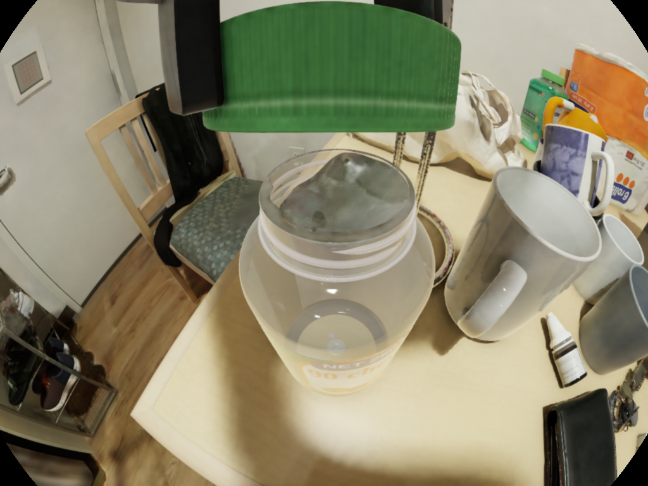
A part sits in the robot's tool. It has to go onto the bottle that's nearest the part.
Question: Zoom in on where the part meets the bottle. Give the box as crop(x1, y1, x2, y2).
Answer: crop(140, 0, 540, 400)
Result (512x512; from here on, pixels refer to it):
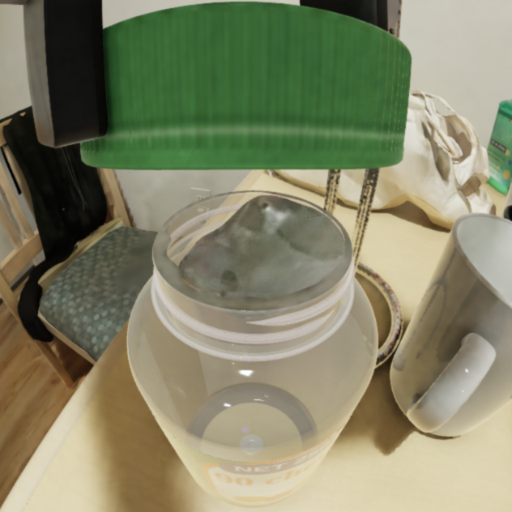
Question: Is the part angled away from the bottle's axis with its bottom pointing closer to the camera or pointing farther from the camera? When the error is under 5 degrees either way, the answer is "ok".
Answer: closer
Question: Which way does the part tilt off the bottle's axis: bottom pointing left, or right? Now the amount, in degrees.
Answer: 1.2 degrees left
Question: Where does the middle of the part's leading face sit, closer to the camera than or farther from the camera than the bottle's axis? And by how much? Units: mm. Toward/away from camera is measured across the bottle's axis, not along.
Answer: 3.8 mm closer
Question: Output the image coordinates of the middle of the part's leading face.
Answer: (242, 139)
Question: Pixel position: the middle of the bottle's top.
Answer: (252, 236)
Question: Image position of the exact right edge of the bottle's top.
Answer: (351, 237)
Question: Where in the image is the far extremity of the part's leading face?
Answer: (242, 128)
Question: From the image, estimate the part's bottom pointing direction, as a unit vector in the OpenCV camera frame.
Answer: [0.01, 0.81, 0.59]
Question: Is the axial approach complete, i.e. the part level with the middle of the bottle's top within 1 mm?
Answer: no
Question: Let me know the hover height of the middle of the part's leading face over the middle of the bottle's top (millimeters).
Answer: 25.6
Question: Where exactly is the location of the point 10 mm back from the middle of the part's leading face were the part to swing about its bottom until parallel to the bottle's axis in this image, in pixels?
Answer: (240, 89)
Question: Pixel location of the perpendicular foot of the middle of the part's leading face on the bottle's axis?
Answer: (251, 133)
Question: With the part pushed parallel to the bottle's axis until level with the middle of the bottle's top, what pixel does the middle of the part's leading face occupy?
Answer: (244, 245)
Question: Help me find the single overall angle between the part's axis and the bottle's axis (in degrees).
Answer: 12.1
